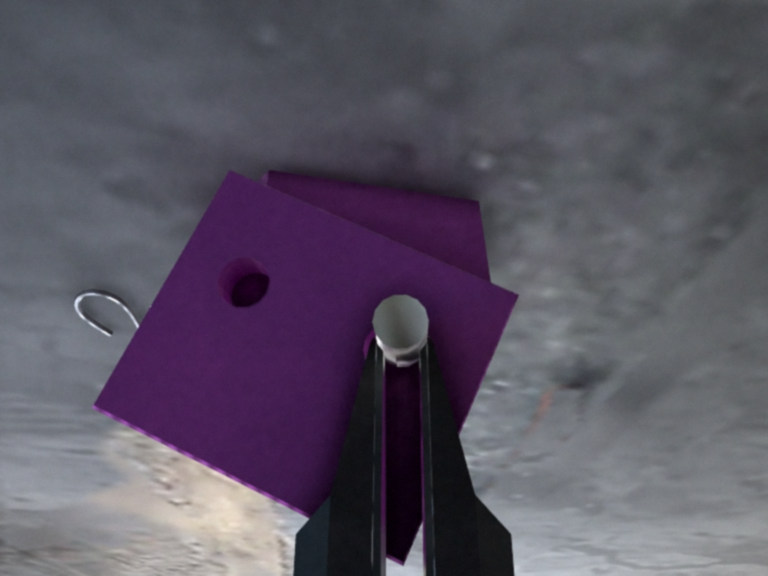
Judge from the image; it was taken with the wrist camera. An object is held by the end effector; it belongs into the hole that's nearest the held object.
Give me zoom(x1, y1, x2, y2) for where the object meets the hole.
zoom(330, 260, 470, 400)
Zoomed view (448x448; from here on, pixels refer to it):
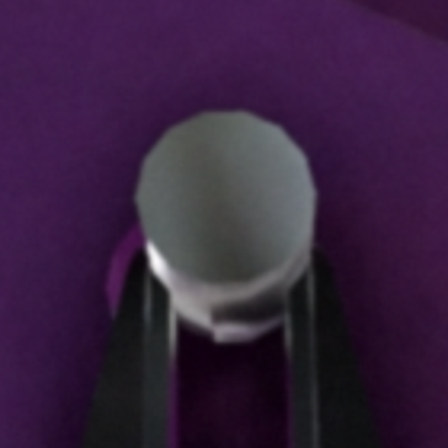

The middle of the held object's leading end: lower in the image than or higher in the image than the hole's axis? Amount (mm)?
0.9 mm higher

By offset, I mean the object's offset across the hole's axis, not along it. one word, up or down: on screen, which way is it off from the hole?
up

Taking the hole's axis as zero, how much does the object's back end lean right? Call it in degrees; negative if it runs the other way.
-1

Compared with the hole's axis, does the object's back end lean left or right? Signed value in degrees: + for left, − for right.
1

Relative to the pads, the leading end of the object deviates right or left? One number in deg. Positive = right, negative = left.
1

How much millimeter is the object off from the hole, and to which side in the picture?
2.2 mm to the right

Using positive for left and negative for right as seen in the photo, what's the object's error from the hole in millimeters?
-2.2 mm
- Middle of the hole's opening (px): (193, 285)
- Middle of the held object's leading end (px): (231, 265)
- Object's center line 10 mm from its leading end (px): (228, 229)
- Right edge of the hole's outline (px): (280, 285)
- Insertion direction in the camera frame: [0.03, 0.27, 0.96]
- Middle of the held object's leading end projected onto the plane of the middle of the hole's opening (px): (231, 270)
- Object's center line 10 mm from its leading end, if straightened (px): (231, 230)
